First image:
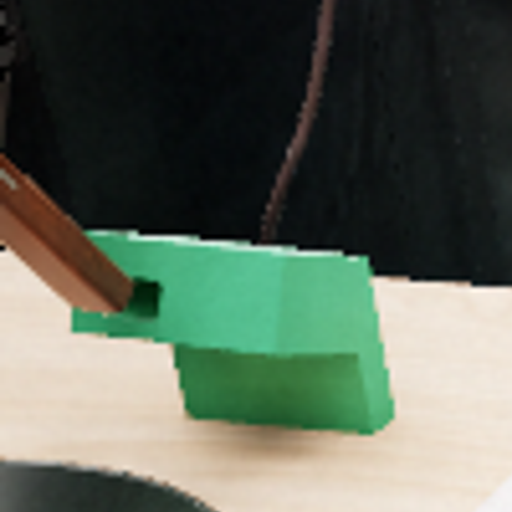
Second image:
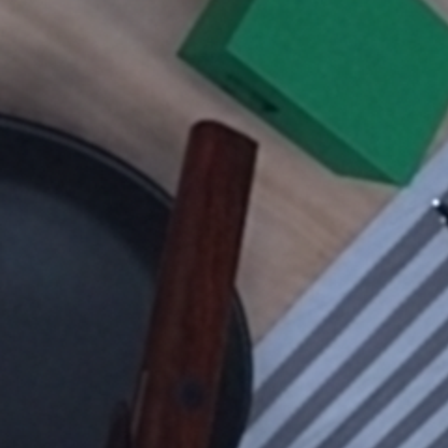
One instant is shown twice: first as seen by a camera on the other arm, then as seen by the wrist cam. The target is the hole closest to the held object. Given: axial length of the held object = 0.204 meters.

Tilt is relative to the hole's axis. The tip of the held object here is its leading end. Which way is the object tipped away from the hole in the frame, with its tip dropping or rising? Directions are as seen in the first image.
dropping
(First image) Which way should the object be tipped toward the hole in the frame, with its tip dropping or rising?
rising
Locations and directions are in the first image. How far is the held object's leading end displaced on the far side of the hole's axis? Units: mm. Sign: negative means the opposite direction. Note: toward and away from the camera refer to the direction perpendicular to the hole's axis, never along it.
0
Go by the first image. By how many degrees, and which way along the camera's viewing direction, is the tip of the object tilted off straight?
9° away from the camera
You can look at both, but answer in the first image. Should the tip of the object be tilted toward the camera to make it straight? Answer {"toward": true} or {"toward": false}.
{"toward": true}
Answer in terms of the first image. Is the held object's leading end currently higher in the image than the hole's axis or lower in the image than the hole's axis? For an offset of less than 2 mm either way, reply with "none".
none
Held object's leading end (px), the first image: (100, 296)
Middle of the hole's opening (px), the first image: (130, 298)
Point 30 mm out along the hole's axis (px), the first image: (52, 297)
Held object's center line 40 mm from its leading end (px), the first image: (25, 223)
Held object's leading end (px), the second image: (222, 133)
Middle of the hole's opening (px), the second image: (246, 93)
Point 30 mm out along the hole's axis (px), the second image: (185, 197)
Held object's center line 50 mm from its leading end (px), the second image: (185, 336)
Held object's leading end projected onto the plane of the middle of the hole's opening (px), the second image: (247, 92)
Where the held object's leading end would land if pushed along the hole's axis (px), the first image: (130, 296)
